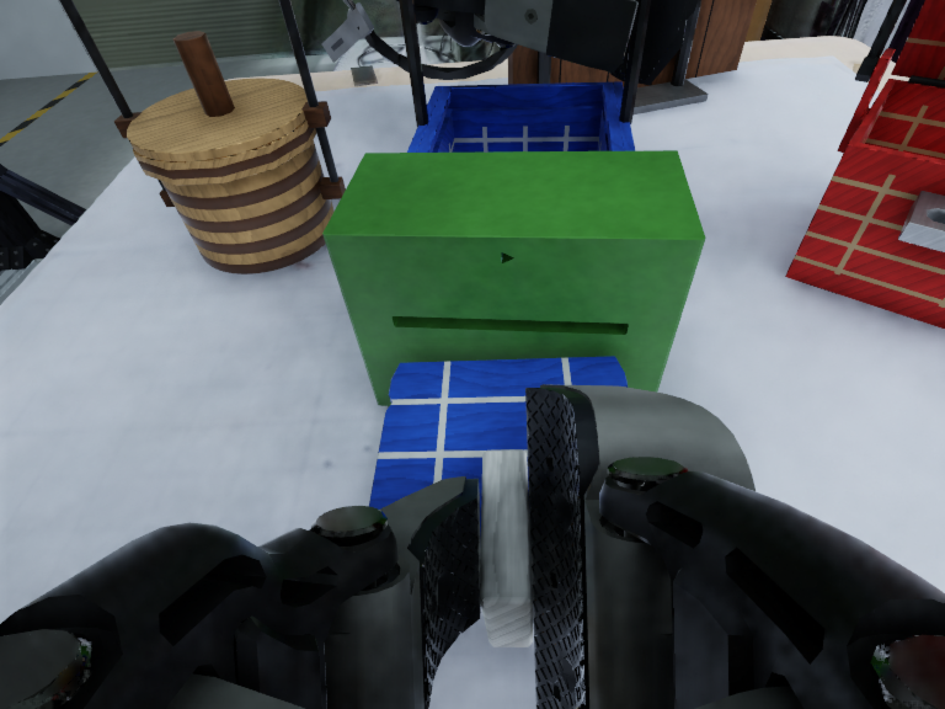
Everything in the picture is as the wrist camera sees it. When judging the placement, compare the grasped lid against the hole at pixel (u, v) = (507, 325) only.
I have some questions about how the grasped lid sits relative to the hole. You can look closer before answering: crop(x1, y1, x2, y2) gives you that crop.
crop(300, 239, 770, 709)
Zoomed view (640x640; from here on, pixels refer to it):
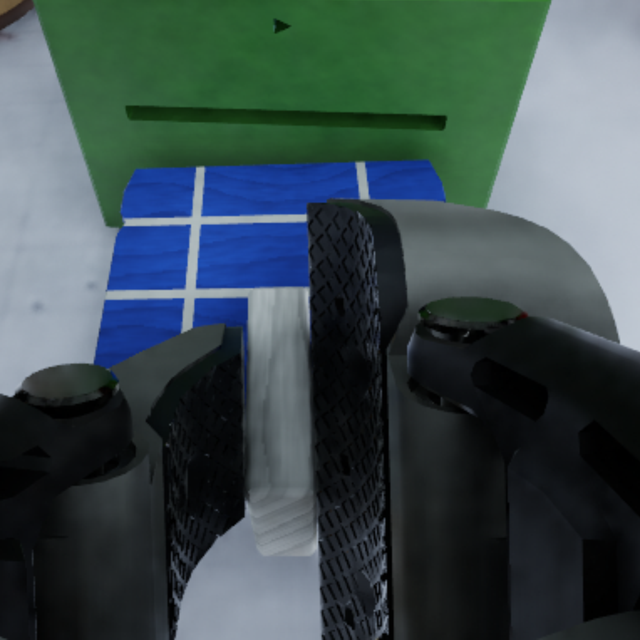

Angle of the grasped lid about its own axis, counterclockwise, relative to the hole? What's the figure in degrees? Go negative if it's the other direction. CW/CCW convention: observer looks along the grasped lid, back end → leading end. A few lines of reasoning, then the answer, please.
Across its leading end, its midline runs from (135, 173) to (429, 164)
Matched to the hole, that would run from (134, 171) to (429, 166)
So it's rolled about 1° counterclockwise
Final answer: 1

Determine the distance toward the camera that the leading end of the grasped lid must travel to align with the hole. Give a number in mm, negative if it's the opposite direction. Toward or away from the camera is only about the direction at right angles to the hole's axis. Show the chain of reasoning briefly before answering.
Leading end at (280, 169), hole at (281, 117)
Gap along the axis ≈ 5.0 mm
Pushed straight in, it lands at (281, 153)
Its miss has a component of 35.3 px away from the camera
Scale that way ≈ 3.08 px/mm
Offset = 35.3 / 3.08 = 11.5 mm
Final answer: 11.5

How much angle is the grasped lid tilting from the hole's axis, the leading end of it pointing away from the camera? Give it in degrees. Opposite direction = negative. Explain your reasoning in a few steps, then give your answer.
If it were straight, the grasped lid would be seen about 48° from end-on
It's seen about 48° from end-on
Its back end leans 48 - 48 = 0°
Final answer: 0

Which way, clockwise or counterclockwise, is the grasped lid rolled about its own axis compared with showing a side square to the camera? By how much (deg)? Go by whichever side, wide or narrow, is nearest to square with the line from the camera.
Counterclockwise, 1°

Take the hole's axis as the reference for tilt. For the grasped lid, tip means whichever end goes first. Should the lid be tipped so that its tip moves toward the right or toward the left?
Its tip should move toward the right.

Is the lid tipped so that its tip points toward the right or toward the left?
Its tip points toward the left.

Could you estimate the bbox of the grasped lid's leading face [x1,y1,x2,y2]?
[133, 158, 430, 179]

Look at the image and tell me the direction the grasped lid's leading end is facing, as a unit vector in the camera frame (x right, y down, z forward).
[0.03, -0.73, 0.68]

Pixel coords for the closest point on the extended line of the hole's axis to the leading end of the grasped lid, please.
(280, 133)
